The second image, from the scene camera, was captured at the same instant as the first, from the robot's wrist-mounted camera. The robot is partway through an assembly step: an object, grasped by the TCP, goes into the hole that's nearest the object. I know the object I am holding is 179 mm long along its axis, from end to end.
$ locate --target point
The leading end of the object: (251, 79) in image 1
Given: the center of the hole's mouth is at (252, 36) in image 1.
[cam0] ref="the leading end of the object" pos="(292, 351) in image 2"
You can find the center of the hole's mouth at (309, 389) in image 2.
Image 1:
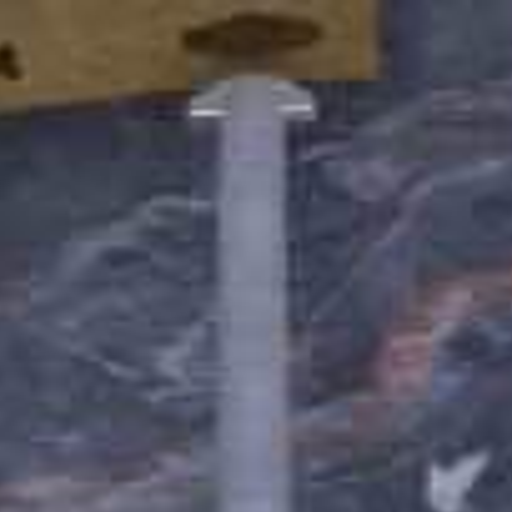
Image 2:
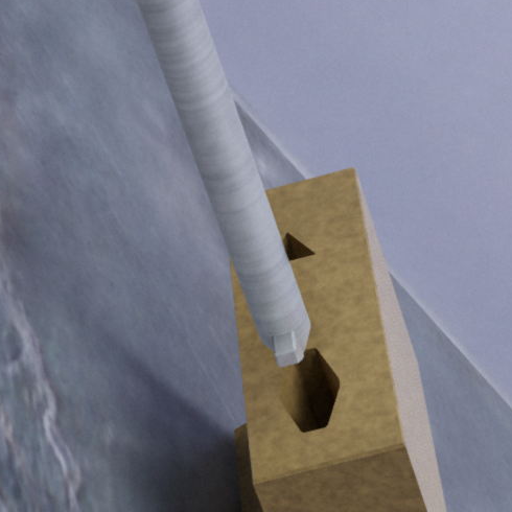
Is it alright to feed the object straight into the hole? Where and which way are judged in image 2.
Yes. It's lined up and straight, so push it straight in.

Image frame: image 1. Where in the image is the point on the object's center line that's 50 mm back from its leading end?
(253, 424)

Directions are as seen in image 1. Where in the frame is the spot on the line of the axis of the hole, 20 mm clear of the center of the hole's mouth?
(254, 155)

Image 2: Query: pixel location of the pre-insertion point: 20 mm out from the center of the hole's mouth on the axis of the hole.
(270, 283)

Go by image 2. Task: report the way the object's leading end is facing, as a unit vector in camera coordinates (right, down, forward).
[0.27, 0.76, 0.58]

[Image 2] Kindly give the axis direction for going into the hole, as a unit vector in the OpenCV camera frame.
[0.28, 0.76, 0.59]

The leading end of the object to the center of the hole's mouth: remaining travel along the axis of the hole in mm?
7 mm

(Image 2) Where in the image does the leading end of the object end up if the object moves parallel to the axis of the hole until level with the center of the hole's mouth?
(306, 389)

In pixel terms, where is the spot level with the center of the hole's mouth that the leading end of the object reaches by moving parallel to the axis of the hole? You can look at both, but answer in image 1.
(251, 38)
